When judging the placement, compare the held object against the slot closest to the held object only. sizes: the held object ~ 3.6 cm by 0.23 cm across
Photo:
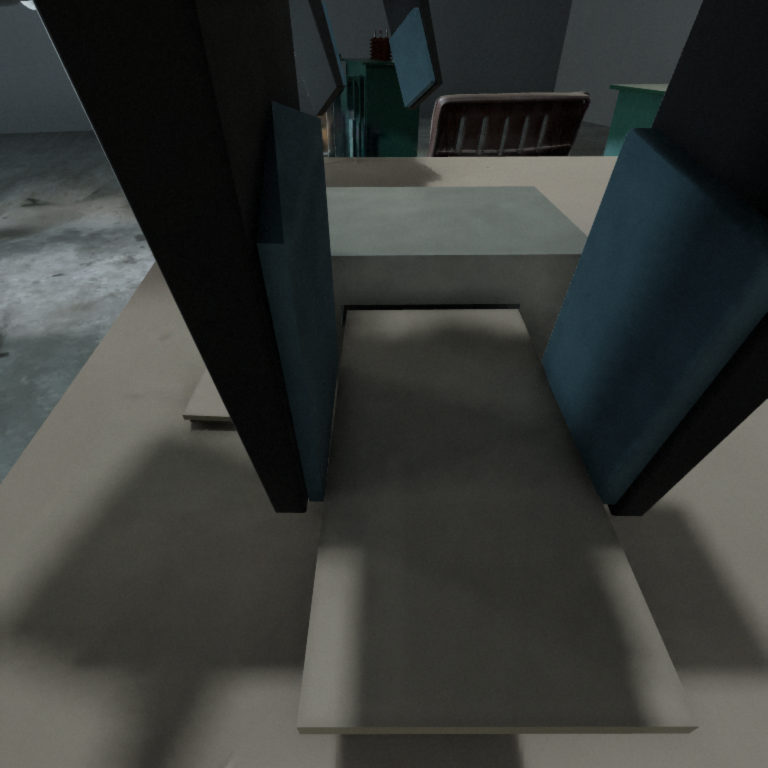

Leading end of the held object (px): (432, 314)
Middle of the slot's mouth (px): (429, 315)
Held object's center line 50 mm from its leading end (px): (463, 519)
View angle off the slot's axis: 29.4°
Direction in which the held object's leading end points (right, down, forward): [0.00, -0.64, 0.77]
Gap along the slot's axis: 3.0 mm
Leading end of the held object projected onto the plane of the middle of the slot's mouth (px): (430, 307)
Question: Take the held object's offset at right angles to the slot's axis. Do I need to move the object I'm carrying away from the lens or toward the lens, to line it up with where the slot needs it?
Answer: I need to move it away from the lens.
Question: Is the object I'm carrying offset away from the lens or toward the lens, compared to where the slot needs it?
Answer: It's offset toward the lens.
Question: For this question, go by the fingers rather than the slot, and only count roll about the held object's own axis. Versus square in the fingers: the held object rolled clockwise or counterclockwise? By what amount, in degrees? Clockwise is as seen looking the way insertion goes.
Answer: Counterclockwise, 1.6°
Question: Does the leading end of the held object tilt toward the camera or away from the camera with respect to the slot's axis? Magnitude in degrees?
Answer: Toward, 2.4°
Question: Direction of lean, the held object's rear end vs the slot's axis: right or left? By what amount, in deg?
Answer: Left, 1.4°
